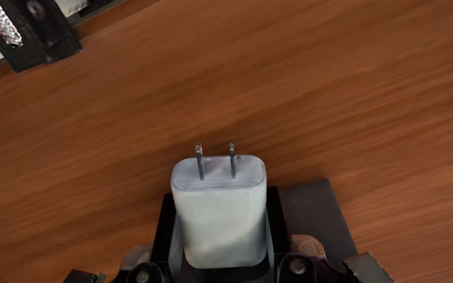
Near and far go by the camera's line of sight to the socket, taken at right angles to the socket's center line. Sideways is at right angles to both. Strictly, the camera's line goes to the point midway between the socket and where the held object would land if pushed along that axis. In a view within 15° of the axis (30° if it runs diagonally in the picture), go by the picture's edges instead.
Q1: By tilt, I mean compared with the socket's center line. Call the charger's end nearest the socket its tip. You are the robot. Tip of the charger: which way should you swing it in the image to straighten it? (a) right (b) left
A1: a

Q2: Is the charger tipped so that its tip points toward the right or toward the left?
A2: Its tip points toward the left.

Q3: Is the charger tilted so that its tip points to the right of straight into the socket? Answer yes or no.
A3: no

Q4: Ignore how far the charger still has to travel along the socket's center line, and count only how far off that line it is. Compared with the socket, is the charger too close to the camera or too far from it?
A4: Too far

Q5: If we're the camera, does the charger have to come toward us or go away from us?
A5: toward us
